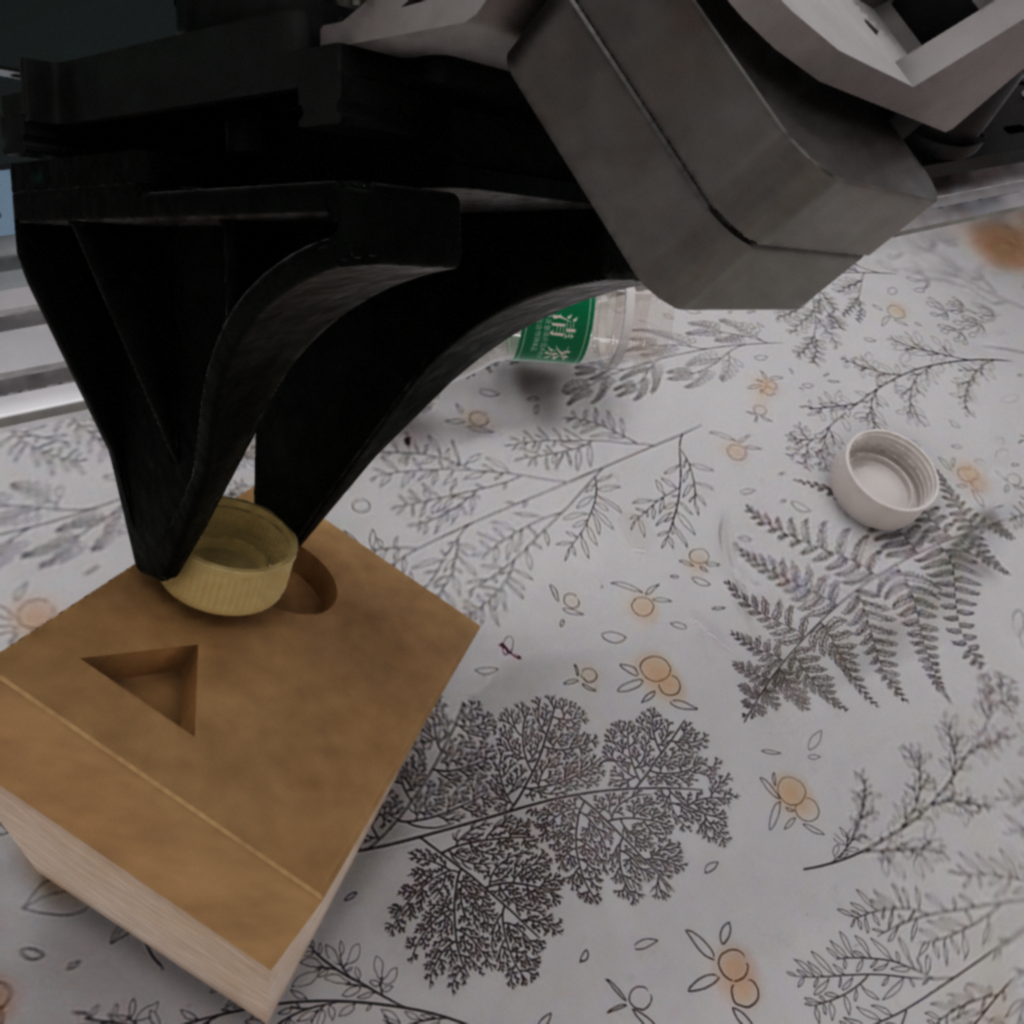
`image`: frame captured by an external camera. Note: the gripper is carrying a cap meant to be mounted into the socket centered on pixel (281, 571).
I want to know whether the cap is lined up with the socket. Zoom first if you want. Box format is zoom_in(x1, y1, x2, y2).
zoom_in(0, 370, 450, 820)
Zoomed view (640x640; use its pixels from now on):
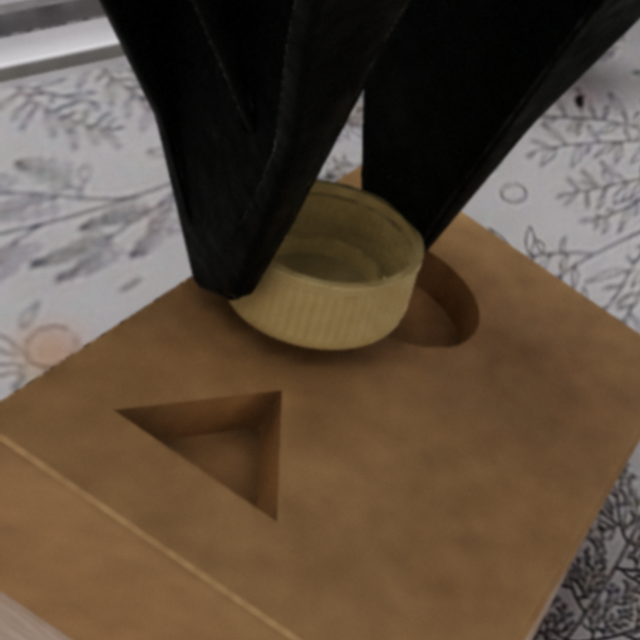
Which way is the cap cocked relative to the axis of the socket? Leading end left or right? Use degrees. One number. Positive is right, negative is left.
12
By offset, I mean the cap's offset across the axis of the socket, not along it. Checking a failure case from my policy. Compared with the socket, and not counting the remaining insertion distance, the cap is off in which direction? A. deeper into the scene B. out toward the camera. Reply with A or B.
B
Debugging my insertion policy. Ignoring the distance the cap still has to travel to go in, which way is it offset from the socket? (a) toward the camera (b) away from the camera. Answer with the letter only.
a
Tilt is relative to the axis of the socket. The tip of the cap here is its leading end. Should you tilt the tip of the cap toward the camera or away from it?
toward
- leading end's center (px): [314, 296]
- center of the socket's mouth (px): [400, 286]
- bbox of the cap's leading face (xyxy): [221, 244, 402, 353]
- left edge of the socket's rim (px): [321, 244]
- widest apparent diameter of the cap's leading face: 183 px
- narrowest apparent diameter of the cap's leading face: 105 px
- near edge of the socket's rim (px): [377, 330]
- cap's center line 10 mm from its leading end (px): [326, 248]
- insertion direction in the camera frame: [-0.52, 0.76, 0.39]
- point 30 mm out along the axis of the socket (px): [474, 160]
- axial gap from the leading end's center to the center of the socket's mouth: 4.9 mm
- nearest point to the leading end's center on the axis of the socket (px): [412, 266]
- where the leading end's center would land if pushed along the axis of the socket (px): [302, 318]
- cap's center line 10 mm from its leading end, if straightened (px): [339, 251]
